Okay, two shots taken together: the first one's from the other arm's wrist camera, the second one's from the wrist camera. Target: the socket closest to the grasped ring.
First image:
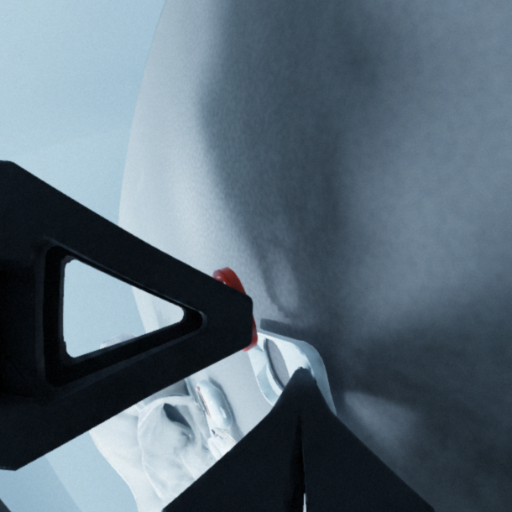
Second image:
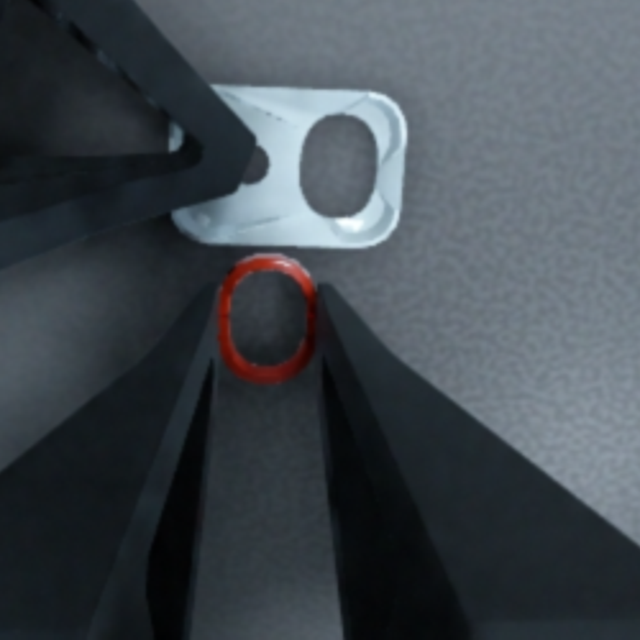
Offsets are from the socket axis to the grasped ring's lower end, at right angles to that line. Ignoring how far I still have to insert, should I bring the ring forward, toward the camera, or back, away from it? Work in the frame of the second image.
I should bring it forward.

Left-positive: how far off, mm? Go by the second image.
8 mm

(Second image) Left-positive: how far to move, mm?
-8 mm
